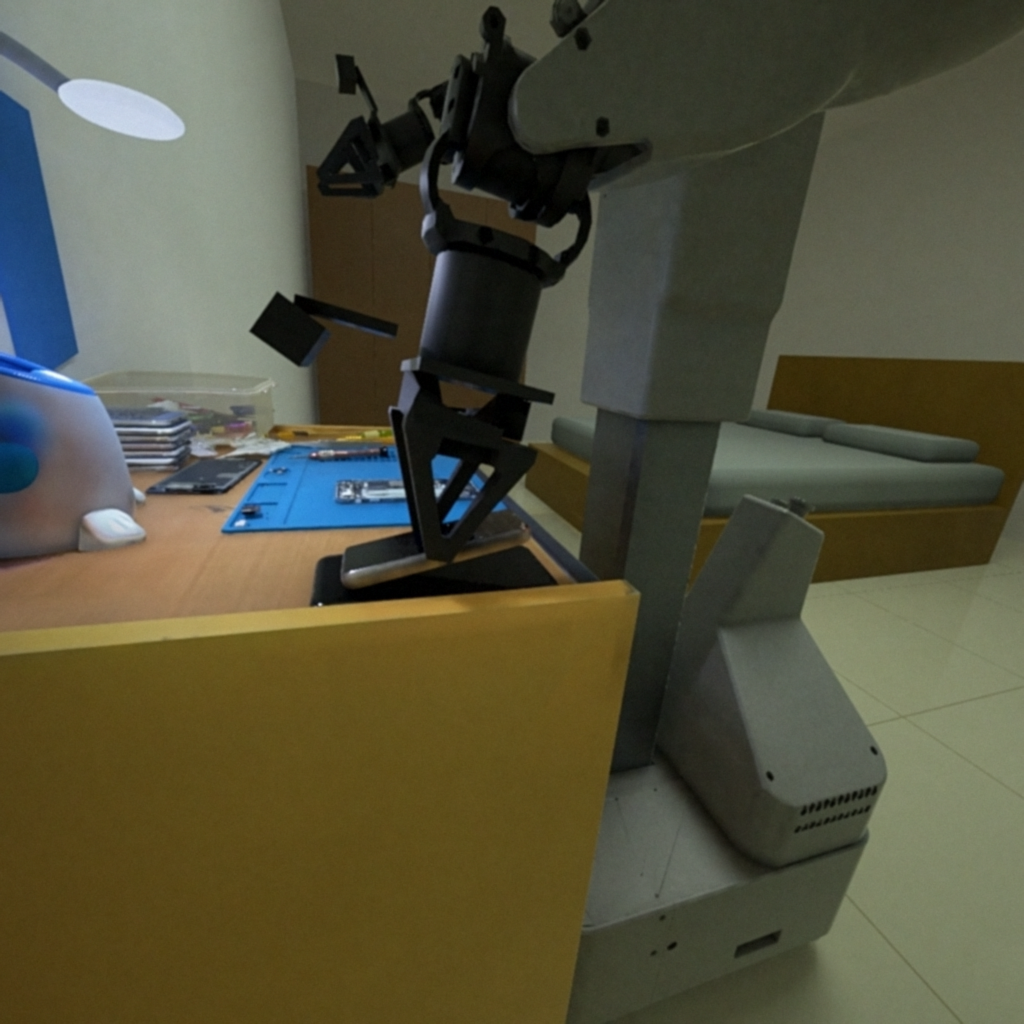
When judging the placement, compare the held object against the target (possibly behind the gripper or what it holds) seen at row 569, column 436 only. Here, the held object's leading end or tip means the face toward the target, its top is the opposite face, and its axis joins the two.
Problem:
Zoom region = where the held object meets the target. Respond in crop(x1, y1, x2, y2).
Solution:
crop(190, 240, 720, 770)
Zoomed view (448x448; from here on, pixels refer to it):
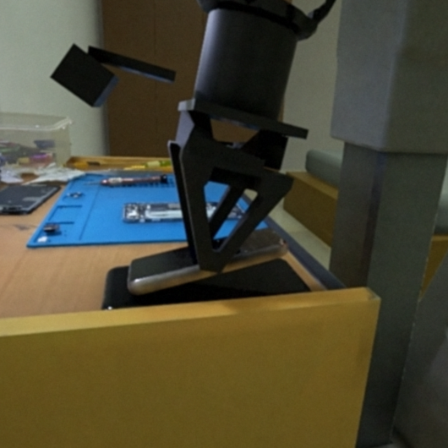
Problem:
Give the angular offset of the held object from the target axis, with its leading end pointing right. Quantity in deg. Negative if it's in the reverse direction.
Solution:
13
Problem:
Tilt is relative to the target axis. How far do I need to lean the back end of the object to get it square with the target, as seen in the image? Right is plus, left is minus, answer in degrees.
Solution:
13°
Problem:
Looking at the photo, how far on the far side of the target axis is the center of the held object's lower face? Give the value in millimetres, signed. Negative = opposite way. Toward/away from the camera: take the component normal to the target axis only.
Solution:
-4.4
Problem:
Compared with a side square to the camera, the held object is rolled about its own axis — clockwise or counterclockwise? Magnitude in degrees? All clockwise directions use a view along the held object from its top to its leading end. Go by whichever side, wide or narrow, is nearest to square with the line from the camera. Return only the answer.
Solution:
counterclockwise, 3°
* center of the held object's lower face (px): (210, 264)
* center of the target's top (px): (208, 278)
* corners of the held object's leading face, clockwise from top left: (133, 273), (272, 237), (290, 256), (131, 298)
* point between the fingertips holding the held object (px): (203, 258)
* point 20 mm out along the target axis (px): (209, 253)
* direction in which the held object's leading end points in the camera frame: [0.15, 0.93, 0.33]
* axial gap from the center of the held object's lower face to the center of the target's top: 12.9 mm
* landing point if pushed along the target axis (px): (209, 281)
